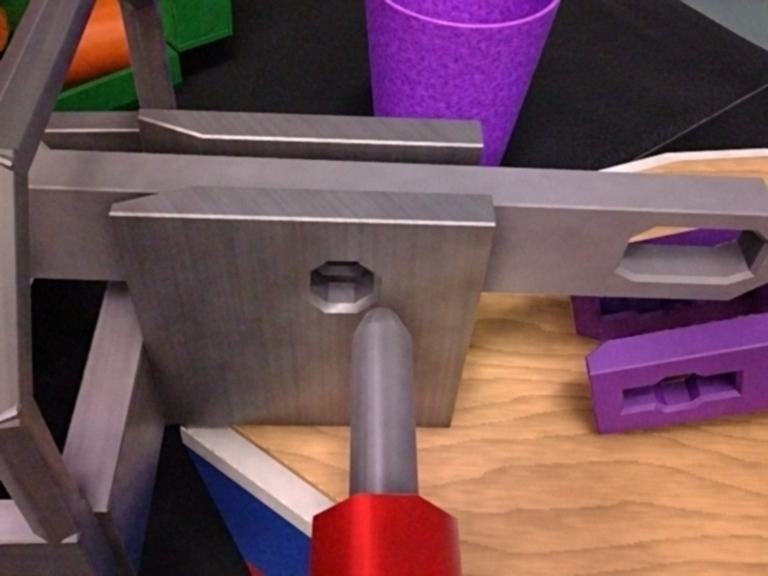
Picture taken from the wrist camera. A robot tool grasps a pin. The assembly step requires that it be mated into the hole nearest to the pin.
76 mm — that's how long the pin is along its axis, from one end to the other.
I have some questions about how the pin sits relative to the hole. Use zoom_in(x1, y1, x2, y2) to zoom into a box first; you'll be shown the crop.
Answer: zoom_in(240, 210, 540, 510)
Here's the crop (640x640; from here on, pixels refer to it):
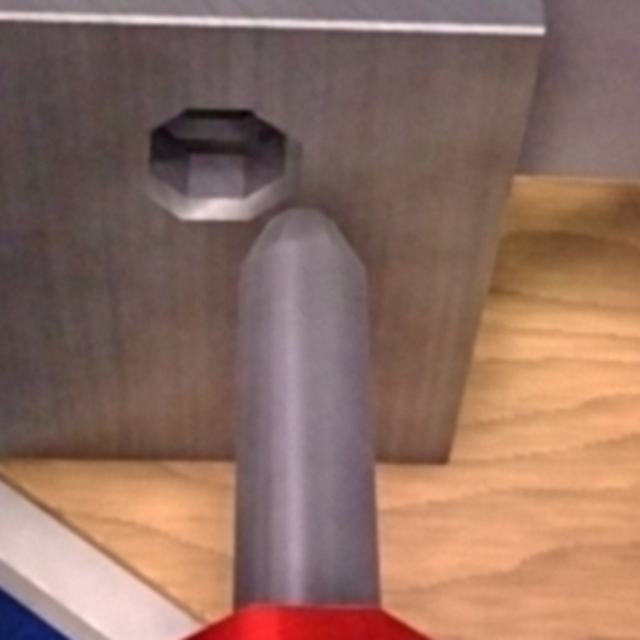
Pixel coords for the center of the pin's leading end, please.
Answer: (301, 227)
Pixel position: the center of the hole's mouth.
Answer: (218, 164)
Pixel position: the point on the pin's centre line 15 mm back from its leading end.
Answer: (303, 407)
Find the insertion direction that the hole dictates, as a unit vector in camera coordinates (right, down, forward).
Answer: [-0.01, -0.76, 0.65]
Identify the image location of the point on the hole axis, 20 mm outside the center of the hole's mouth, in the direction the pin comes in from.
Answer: (211, 422)
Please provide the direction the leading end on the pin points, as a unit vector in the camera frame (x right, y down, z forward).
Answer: [-0.01, -0.70, 0.71]
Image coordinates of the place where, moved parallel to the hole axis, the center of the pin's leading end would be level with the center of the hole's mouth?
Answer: (300, 193)
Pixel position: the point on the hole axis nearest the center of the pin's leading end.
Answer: (217, 199)
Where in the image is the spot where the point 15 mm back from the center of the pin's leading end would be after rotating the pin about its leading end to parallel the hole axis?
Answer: (303, 420)
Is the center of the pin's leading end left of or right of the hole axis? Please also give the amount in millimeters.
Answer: 6 mm right
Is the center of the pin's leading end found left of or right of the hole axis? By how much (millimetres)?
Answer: 6 mm right
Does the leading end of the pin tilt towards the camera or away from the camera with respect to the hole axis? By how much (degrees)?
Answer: 5.0 degrees away
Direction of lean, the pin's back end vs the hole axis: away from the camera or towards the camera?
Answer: Towards
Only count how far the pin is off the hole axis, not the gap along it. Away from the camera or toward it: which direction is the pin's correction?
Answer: Toward the camera.
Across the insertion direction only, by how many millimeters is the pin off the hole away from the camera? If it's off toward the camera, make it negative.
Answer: +3 mm
